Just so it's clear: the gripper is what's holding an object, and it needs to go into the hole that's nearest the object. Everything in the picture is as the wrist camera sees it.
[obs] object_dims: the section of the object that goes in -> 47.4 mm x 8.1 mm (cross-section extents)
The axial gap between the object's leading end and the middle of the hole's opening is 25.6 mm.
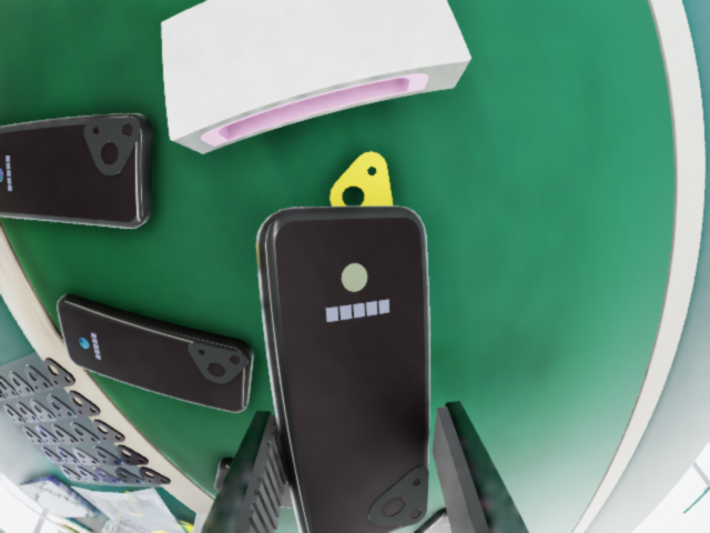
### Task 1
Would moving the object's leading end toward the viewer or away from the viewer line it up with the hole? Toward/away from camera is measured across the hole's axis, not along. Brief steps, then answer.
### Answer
Leading end at x=345, y=206, hole at x=312, y=105
Gap along the axis ≈ 25.6 mm
Pushed straight in, it lands at x=323, y=117
Its miss has a component of 14.1 px away from the viewer
Scale that way ≈ 1.4 px/mm
Offset = 14.1 / 1.4 = 10.1 mm
Answer: Toward
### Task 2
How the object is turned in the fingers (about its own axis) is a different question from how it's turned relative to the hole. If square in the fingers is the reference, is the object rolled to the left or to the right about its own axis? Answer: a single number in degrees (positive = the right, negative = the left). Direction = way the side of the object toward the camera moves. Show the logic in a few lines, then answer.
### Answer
Across its leading end, its midline runs from x=271, y=209 to x=408, y=206
Square in the fingers, that would run from x=272, y=212 to x=420, y=202
So it's rolled about 25° to the right
Answer: 25
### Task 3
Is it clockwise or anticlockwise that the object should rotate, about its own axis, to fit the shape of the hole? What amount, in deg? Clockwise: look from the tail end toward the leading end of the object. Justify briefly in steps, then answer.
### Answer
Across its leading end, its midline runs from x=271, y=209 to x=408, y=206
Matched to the hole, that would run from x=273, y=212 to x=420, y=202
So it's rolled about 27° clockwise
Answer: Anticlockwise, 27°
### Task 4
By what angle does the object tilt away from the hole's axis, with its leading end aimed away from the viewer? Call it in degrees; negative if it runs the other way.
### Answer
1
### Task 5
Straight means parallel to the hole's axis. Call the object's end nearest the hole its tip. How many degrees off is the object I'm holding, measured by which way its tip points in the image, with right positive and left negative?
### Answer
10°
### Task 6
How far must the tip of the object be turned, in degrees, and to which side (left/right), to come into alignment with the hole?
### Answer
10 degrees, left
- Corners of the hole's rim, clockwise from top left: x=213, y=130, x=411, y=75, x=407, y=91, x=228, y=140
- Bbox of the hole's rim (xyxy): [213, 75, 411, 140]
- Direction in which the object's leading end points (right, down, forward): [-0.06, -1.00, -0.07]
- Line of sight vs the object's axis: 84°
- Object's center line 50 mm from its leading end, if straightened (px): x=388, y=381
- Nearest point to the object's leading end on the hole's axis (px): x=336, y=204
